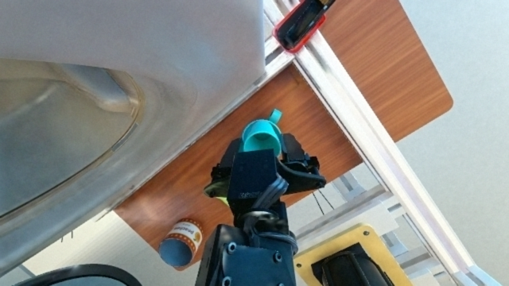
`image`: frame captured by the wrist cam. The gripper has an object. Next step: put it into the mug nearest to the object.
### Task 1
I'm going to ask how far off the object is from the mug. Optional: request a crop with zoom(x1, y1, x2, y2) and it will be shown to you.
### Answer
zoom(200, 80, 310, 190)
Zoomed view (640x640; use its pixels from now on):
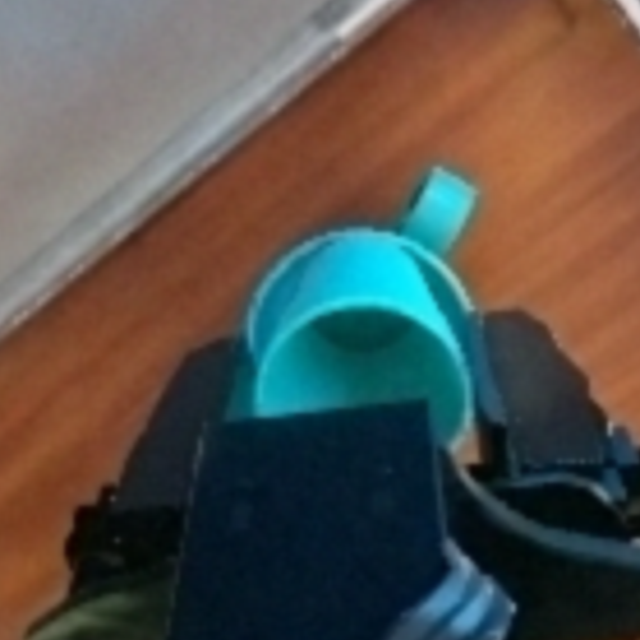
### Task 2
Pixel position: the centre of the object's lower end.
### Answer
[362, 295]
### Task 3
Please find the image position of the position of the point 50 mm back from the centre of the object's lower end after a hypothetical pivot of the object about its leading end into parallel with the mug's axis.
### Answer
[352, 340]
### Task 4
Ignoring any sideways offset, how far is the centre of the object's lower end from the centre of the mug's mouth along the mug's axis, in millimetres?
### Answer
Hard to tell from nearly end-on: about 0 to 16 mm. A side view would help.
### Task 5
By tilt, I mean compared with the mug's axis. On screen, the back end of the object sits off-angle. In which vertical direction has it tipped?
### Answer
Down
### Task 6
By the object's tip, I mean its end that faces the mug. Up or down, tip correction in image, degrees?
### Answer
Down 12°
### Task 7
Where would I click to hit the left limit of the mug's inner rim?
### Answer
[250, 347]
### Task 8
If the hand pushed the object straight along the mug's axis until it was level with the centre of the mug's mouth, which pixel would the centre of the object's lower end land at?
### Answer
[363, 291]
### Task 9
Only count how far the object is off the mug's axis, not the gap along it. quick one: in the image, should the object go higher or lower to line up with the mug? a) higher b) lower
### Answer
b
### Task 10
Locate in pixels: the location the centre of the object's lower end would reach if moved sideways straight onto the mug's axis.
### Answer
[358, 354]
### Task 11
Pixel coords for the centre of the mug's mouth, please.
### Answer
[359, 349]
